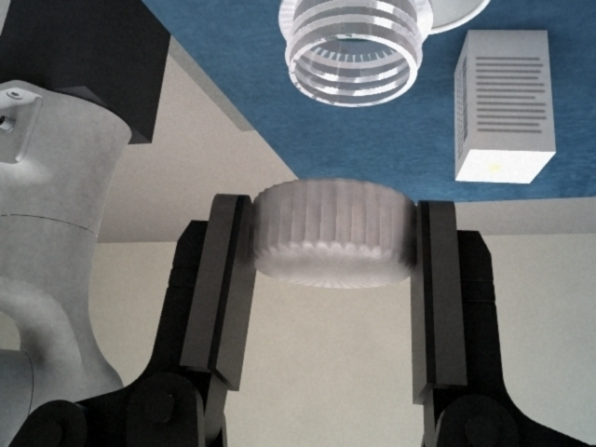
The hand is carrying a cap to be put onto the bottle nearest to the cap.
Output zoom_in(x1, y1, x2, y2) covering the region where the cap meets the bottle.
zoom_in(170, 30, 520, 380)
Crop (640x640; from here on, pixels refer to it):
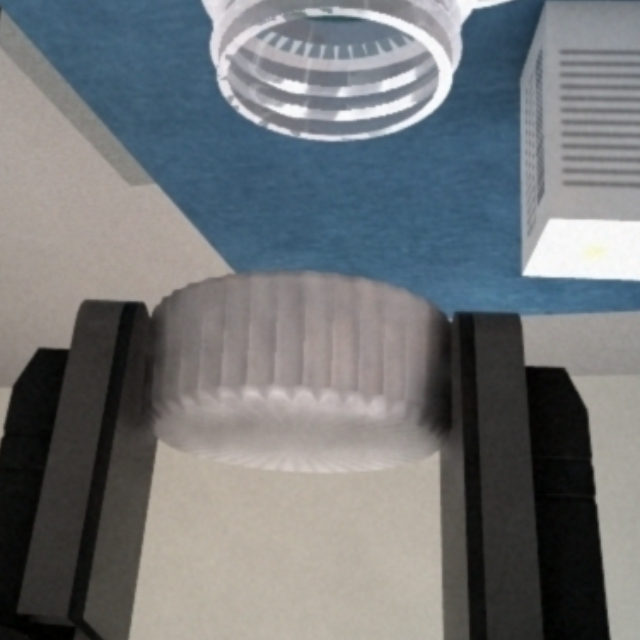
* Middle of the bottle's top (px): [332, 82]
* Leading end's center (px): [300, 330]
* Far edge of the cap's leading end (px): [298, 376]
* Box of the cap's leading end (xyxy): [149, 268, 455, 376]
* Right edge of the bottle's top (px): [451, 87]
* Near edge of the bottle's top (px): [338, 7]
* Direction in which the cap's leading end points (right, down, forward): [0.07, -0.94, 0.32]
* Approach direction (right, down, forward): [0.08, -0.95, 0.30]
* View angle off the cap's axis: 70°
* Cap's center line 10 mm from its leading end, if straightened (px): [295, 409]
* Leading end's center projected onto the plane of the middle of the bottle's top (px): [315, 92]
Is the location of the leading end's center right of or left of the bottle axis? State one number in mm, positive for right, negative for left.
-2.2
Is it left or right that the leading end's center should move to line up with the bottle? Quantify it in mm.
Right, 2.2 mm
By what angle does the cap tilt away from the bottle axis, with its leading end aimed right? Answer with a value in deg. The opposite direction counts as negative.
-1
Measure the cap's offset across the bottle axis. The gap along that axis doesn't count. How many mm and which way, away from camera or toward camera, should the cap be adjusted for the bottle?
2.4 mm toward the camera.
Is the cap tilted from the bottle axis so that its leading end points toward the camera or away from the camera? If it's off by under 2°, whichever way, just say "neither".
neither
